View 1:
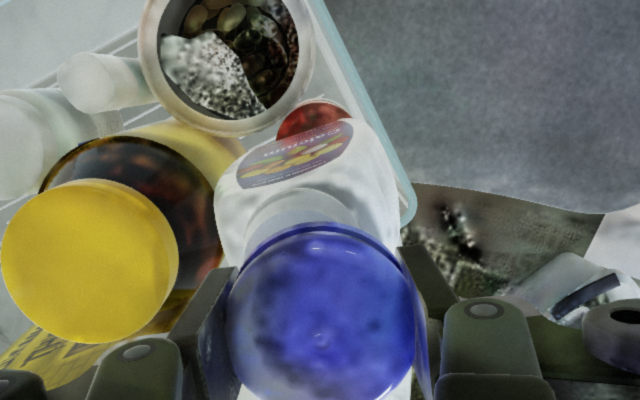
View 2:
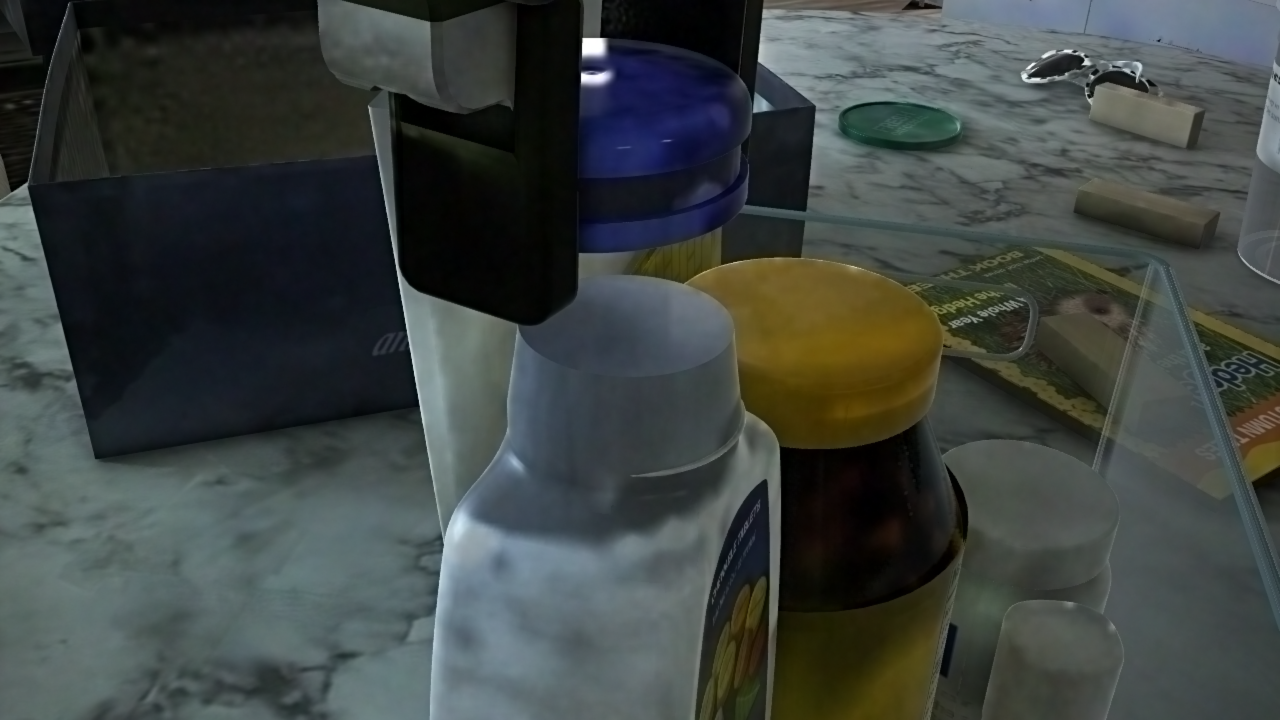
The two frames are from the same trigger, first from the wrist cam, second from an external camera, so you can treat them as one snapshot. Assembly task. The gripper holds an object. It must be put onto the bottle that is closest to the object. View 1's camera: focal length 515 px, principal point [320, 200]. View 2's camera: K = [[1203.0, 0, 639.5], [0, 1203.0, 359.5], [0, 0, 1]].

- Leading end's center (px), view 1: [321, 306]
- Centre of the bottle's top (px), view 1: [301, 265]
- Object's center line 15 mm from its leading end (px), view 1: [321, 340]
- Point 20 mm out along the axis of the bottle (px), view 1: [298, 297]
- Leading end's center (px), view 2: [592, 190]
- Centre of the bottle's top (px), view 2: [626, 320]
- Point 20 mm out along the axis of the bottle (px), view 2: [628, 187]
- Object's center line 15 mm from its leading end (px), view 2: [591, 75]
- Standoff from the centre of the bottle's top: 20.7 mm
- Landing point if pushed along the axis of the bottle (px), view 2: [592, 329]
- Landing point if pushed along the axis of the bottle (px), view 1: [320, 272]
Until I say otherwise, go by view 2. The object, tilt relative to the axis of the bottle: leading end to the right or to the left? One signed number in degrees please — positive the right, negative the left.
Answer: 1
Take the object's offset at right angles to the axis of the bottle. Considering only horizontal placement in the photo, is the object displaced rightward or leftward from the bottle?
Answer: It's displaced leftward.
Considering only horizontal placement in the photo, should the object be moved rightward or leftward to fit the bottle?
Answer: It should be moved rightward.
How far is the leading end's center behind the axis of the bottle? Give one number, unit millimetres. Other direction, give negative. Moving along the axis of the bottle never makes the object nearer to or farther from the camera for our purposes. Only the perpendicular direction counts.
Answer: -2.8
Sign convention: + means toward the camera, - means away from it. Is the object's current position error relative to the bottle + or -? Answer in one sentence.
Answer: The error is +.
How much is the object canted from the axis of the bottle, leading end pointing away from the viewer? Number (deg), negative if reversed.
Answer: -1
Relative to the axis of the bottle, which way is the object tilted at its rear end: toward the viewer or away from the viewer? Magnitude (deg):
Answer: Away, 1°
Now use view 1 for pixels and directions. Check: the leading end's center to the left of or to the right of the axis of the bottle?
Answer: Right
